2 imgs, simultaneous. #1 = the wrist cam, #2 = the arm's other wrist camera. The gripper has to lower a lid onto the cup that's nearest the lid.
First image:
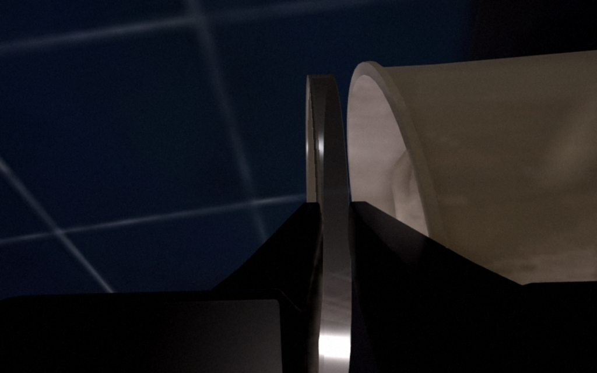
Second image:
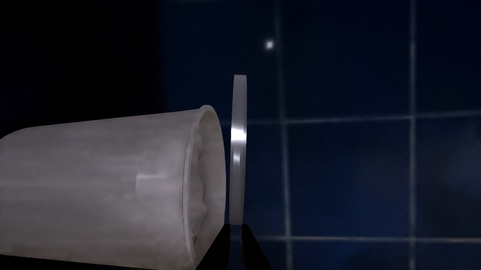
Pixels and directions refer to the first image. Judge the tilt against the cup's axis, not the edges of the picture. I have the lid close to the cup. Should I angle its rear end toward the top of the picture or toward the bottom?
Bottom
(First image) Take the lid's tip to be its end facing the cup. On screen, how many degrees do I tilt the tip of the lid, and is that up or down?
7°, up
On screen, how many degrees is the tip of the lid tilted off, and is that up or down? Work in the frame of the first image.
7°, down
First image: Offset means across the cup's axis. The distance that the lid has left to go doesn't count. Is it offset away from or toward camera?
Away
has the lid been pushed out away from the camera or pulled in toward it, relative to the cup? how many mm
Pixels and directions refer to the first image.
pushed out away from the camera, 32.6 mm
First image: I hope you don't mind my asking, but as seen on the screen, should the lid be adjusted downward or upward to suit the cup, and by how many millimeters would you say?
Downward, 9.1 mm
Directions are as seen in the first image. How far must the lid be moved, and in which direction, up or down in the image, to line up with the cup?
9.1 mm down
